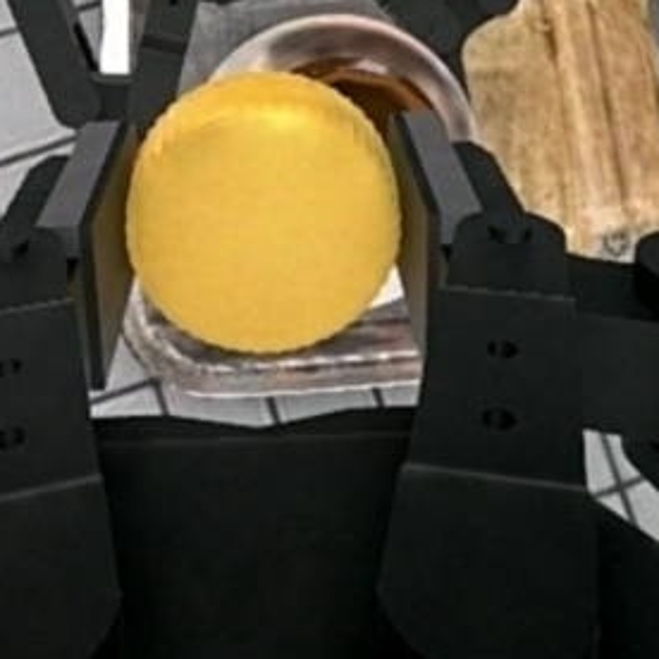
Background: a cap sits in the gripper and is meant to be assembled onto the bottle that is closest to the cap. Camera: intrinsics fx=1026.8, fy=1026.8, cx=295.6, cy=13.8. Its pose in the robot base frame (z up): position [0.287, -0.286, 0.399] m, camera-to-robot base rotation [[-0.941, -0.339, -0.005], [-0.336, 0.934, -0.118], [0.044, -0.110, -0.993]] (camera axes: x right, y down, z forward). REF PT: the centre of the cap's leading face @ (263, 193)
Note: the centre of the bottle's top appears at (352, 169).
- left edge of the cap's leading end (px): (131, 193)
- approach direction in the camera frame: [-0.04, 0.11, 0.99]
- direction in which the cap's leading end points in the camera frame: [-0.03, -0.27, 0.96]
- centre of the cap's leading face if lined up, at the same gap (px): (365, 174)
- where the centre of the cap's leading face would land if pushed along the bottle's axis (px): (262, 186)
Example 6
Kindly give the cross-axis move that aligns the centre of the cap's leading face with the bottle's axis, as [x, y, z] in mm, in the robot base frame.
[-13.6, -7.9, 0.0]
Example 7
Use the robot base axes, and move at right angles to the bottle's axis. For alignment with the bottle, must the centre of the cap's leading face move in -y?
yes
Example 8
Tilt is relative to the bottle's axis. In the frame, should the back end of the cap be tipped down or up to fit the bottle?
up
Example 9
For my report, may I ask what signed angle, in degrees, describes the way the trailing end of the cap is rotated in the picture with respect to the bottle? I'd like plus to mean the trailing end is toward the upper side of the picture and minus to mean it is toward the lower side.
-22°
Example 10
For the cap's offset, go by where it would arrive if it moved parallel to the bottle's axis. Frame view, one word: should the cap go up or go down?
up
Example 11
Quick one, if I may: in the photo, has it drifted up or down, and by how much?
Down, 2.9 mm
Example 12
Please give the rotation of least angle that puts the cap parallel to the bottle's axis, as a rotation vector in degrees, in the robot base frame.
[21, 7, 0]
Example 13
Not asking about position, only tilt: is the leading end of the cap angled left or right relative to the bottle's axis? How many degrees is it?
0°
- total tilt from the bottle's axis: 22°
